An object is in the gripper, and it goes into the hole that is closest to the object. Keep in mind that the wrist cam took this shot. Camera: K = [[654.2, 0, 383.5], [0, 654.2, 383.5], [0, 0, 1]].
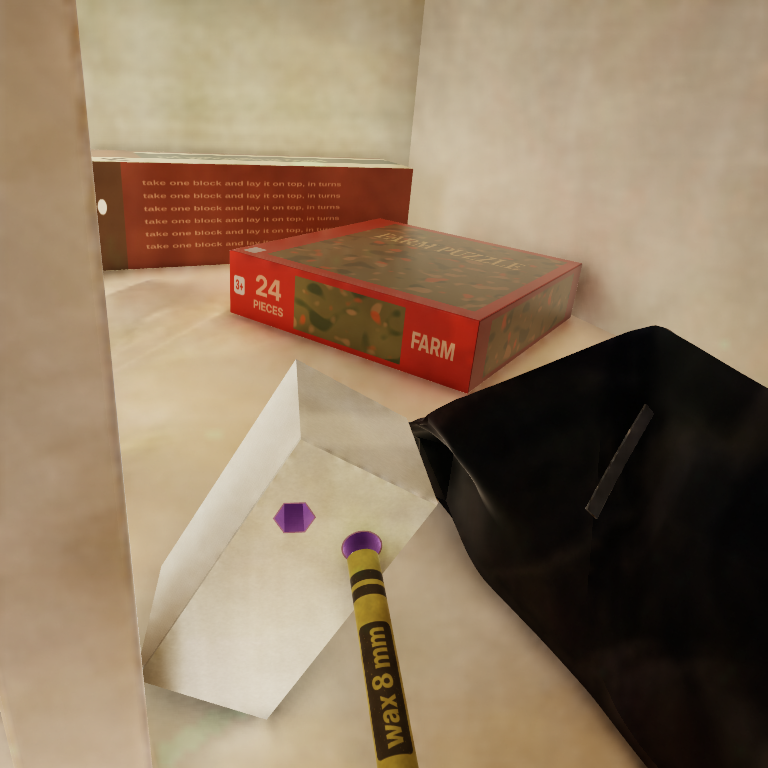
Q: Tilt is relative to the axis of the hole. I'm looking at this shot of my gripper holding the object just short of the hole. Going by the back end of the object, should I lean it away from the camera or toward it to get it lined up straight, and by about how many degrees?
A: Toward the camera, 15°
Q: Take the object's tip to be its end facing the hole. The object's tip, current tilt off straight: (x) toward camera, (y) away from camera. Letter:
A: x
